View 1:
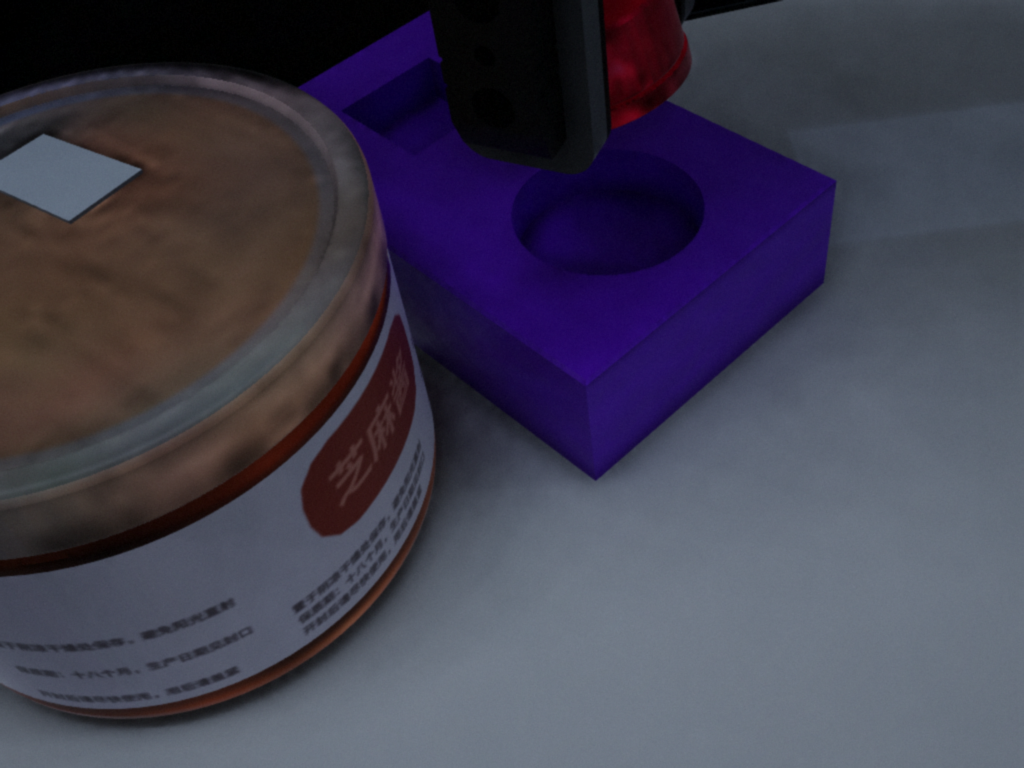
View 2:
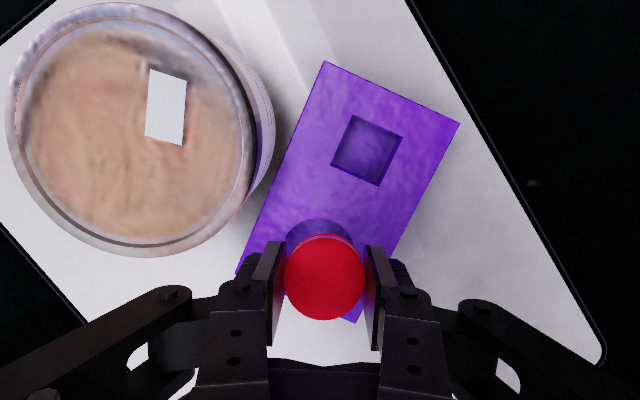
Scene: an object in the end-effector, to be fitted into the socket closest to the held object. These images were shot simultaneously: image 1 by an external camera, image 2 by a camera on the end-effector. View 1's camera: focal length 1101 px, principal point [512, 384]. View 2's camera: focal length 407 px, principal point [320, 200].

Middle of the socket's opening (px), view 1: [606, 208]
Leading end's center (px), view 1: [597, 84]
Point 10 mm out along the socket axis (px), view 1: [603, 161]
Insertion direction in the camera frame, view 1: [0.12, 0.65, 0.75]
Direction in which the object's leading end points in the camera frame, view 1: [0.33, 0.69, 0.64]
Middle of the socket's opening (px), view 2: [317, 253]
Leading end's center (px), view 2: [324, 272]
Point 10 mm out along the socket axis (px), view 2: [316, 262]
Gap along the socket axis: 22.4 mm
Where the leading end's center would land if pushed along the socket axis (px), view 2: [325, 250]
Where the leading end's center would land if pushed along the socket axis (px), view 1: [605, 195]
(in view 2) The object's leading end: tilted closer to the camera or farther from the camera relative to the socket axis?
Farther
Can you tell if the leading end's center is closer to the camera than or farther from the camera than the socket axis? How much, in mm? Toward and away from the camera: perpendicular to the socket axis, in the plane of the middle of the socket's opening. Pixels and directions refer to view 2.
1.7 mm closer
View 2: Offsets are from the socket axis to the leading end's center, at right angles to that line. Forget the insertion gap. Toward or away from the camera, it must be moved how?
Away from the camera
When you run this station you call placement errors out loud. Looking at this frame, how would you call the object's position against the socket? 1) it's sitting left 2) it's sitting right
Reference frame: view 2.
2
